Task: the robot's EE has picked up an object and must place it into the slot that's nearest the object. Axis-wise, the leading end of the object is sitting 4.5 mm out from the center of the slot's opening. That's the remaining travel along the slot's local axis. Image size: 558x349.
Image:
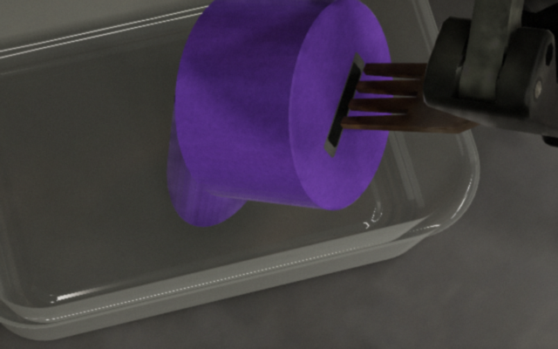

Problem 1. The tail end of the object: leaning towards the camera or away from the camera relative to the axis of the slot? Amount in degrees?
towards, 5°

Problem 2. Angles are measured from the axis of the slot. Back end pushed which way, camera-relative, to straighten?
Away from the camera.

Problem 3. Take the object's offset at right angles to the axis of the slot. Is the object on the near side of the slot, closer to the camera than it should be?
Yes

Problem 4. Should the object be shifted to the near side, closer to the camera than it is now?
No

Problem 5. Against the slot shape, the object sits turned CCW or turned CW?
CW

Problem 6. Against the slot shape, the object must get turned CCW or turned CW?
CCW

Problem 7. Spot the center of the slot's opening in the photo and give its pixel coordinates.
(344,104)

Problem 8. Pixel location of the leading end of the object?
(354,95)

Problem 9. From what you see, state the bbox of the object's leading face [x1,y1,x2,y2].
[338, 62, 369, 129]

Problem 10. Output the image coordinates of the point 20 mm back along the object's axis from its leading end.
(407,96)

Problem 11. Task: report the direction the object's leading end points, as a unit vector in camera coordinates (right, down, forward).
[-0.81, -0.05, 0.59]

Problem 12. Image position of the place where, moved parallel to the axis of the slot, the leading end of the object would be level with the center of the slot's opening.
(341,94)
